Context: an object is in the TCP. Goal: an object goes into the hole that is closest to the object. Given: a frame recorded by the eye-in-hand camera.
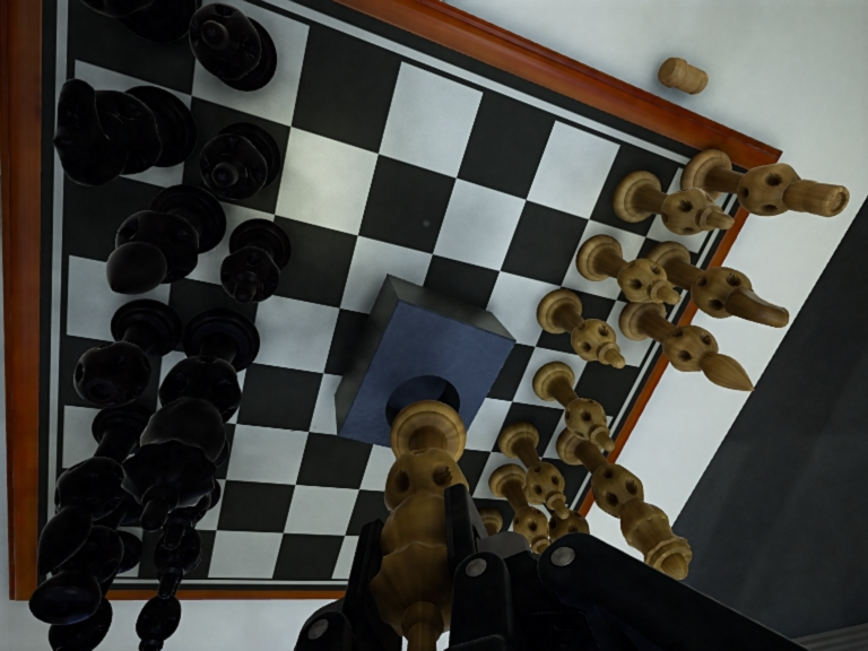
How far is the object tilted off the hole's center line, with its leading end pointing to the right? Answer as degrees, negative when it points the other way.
8

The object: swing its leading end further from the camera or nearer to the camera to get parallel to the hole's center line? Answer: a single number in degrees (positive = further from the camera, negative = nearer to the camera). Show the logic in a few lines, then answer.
Leading end at (428, 434)
50 mm back along its center line: (427, 491)
If it were straight, that would be at (456, 515)
The difference has a component of 28.1 px nearer to the camera
At about 1.98 px/mm, that's 28.1 / 1.98 = 14.2 mm
Its back end leans asin(14.2 / 50) = 16° that way, so its leading end points further from the camera
So: -16

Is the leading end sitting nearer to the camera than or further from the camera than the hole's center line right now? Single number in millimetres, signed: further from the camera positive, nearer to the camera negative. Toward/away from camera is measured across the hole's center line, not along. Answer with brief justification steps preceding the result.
Leading end at (428, 434), hole at (423, 408)
Gap along the axis ≈ 20.0 mm
Pushed straight in, it lands at (419, 410)
Its miss has a component of 0.5 px further from the camera
Scale that way ≈ 1.62 px/mm
Offset = 0.5 / 1.62 = 0.3 mm
So: 0.3

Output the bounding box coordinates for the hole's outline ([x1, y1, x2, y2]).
[385, 375, 459, 439]

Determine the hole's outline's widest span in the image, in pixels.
76

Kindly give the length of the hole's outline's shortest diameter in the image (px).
62

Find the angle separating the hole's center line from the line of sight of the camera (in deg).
36
